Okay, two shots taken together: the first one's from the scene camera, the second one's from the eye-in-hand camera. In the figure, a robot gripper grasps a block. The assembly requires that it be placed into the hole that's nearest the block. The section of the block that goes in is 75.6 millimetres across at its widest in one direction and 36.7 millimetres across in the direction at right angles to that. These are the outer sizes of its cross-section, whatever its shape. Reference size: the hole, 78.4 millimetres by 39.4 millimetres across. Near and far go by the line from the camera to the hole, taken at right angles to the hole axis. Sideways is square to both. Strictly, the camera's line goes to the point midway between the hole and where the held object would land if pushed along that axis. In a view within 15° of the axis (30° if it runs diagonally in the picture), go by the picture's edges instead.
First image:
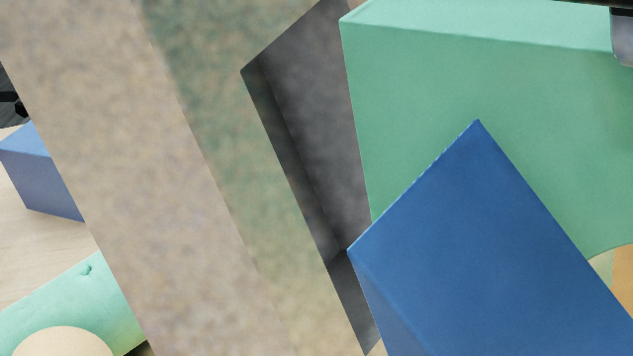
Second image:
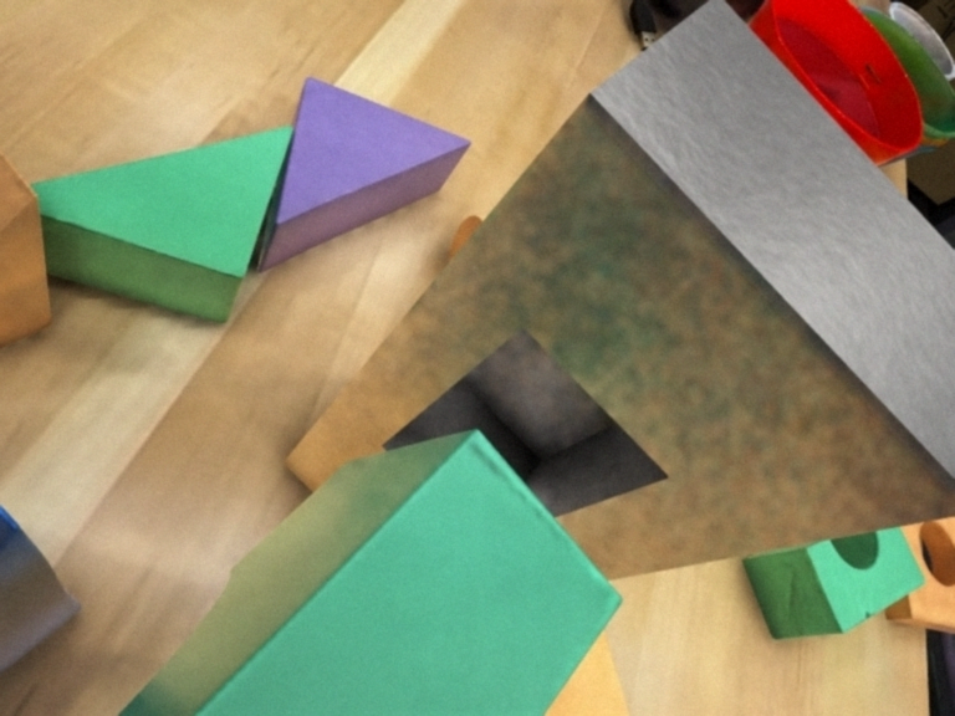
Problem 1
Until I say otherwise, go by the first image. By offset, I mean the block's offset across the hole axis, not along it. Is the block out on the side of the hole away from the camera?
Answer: No
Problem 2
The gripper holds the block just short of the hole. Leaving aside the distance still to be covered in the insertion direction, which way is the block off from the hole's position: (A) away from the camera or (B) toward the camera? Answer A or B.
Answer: B
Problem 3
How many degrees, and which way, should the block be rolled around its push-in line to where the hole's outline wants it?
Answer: 7° counterclockwise.
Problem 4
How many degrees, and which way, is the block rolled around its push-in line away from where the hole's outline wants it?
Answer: 7° clockwise.
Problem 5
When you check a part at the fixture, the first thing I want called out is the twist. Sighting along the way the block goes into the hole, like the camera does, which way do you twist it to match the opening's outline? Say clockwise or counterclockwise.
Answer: counterclockwise
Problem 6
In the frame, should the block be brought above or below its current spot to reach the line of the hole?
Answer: Below
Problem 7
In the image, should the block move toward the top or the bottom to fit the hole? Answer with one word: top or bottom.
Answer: bottom
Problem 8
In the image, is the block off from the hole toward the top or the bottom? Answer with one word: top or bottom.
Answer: top
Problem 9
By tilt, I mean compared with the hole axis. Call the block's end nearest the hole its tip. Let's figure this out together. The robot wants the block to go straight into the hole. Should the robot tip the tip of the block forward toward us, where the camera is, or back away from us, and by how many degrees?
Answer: Back away from us, 3 degrees.
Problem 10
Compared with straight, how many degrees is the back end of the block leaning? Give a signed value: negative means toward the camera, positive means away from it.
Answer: +3°
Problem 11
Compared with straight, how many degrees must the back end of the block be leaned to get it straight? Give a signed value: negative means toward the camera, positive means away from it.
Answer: -3°
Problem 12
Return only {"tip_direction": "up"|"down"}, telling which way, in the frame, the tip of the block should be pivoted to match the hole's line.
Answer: {"tip_direction": "down"}
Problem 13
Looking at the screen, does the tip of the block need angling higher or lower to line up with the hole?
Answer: Lower
